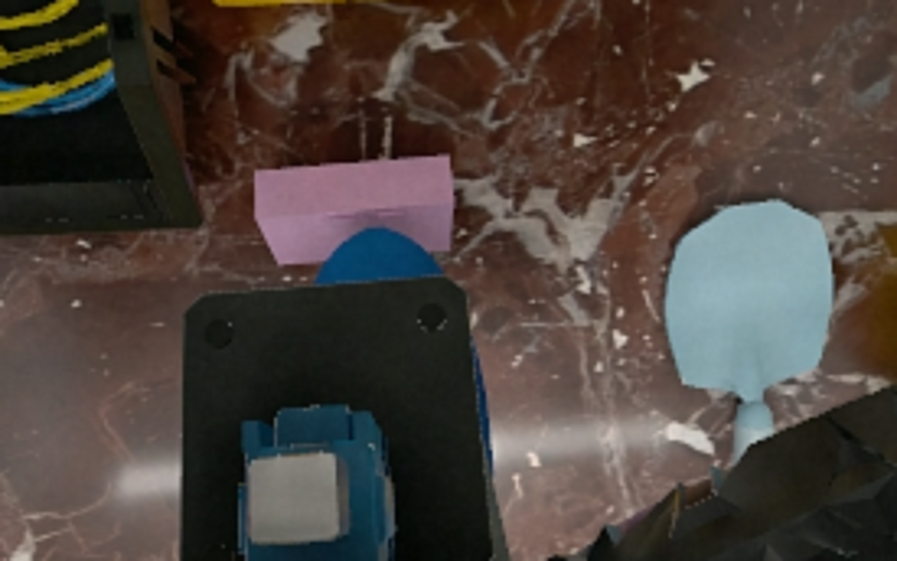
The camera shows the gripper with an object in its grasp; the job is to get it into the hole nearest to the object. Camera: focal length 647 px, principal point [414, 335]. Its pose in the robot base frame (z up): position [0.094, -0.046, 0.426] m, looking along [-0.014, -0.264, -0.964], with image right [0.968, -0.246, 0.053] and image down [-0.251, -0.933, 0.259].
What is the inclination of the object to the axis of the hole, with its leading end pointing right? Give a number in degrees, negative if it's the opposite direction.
+0.6
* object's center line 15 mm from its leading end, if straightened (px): [378, 267]

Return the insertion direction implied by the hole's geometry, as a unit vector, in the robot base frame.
[0.15, 0.82, -0.55]
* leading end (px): [375, 227]

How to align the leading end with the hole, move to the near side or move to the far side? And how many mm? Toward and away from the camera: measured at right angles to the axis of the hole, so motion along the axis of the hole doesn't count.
Can't tell exactly from this view: probably between 3.0 mm to the near side and 7.0 mm to the far side. I'd look again from closer, or from another side.
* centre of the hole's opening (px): [372, 215]

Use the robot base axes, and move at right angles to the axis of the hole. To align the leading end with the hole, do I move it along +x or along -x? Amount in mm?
-x, 0.5 mm

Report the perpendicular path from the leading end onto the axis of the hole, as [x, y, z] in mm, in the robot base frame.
[-0.5, 0.2, 0.2]
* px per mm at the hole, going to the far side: 1.4
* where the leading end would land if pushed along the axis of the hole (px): [374, 215]

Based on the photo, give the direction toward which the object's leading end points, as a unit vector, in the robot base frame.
[0.16, 0.81, -0.56]
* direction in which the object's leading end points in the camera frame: [-0.08, -0.94, 0.32]
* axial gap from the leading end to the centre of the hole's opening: 4.8 mm
